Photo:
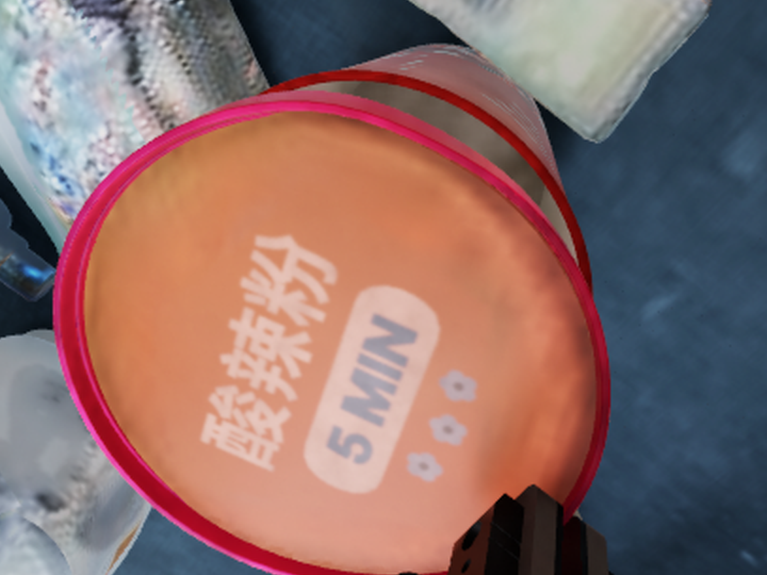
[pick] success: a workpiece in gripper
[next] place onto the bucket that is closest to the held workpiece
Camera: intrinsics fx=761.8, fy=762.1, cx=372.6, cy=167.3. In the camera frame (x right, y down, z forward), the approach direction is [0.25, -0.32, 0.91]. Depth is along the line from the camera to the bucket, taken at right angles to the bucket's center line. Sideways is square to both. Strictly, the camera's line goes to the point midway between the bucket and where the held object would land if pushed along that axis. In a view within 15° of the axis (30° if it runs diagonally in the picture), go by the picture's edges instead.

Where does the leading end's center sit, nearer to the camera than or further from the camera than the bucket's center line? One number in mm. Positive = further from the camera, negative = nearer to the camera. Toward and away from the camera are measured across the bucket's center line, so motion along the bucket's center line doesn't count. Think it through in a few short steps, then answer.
Leading end at (331, 347), bucket at (368, 288)
Gap along the axis ≈ 22.2 mm
Pushed straight on, it lands at (357, 301)
Its miss has a component of 16.2 px further from the camera
Scale that way ≈ 3.36 px/mm
Offset = 16.2 / 3.36 = 4.8 mm
Final answer: 4.8
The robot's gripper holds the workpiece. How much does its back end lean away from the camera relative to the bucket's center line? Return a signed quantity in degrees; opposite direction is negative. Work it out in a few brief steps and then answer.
If it were straight, the workpiece would be seen about 37° from end-on
It's seen about 35° from end-on
Its back end leans 37 - 35 = 2° nearer to the camera, so its leading end points further from the camera
Final answer: -2
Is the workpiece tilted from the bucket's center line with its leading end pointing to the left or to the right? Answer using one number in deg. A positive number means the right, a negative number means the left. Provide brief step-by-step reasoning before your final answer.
Leading end at (331, 347)
10 mm back along its center line: (318, 370)
If it were straight, that would be at (318, 371)
The difference has a component of 0.2 px to the right
At about 4.6 px/mm, that's 0.2 / 4.6 = 0.0 mm
Its back end leans asin(0.0 / 10) = 0° that way
Final answer: 0
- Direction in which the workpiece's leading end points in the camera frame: [0.23, -0.30, 0.93]
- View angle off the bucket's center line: 32°
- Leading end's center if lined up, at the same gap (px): (343, 333)
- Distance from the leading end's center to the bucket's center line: 4.9 mm
